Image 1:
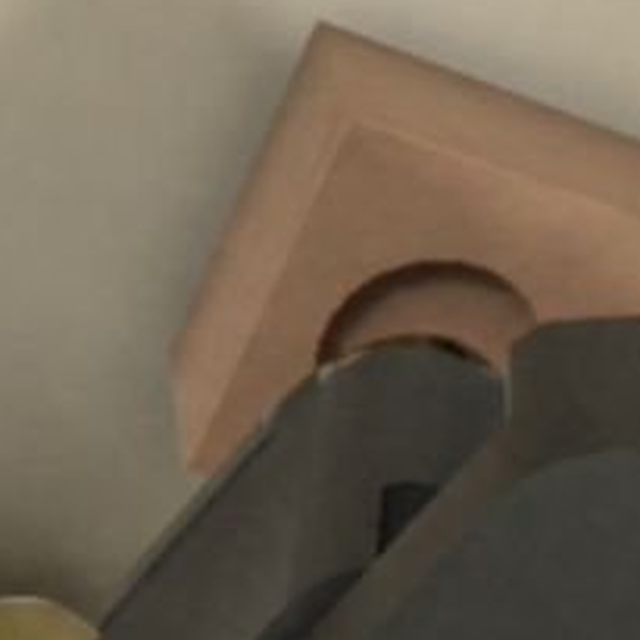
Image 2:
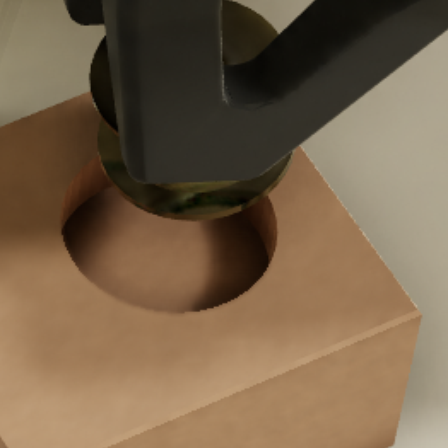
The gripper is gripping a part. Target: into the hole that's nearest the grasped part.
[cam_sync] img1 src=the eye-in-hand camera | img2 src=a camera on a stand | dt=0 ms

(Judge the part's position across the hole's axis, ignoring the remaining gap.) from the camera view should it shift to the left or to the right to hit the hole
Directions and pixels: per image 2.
to the left

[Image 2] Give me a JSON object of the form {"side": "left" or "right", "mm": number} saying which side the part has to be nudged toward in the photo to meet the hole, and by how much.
{"side": "left", "mm": 1.5}

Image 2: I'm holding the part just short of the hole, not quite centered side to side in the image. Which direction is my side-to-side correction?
Leftward.

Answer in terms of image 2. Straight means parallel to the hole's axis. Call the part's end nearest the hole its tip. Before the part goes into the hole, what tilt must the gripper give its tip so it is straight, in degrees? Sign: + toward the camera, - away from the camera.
+1.7°

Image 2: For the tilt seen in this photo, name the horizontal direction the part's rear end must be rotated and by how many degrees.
Right, 9.5°

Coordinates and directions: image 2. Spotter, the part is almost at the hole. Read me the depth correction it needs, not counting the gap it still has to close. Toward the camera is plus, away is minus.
+4.2 mm
